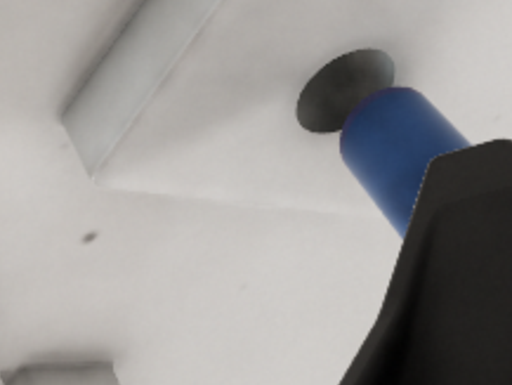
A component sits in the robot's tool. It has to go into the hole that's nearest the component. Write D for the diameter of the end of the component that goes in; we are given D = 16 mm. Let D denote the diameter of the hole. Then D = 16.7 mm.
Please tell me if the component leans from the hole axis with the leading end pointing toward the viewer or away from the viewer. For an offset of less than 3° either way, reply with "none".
away
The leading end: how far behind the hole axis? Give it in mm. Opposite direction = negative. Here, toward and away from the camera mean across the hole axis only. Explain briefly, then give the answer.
Leading end at x=387, y=132, hole at x=346, y=92
Gap along the axis ≈ 7.0 mm
Pushed straight in, it lands at x=365, y=102
Its miss has a component of 19.1 px away from the viewer
Scale that way ≈ 3.78 px/mm
Offset = 19.1 / 3.78 = 5.1 mm
Answer: 5.1
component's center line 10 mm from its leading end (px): x=413, y=163
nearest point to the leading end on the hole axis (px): x=369, y=122
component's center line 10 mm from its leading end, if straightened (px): x=420, y=177
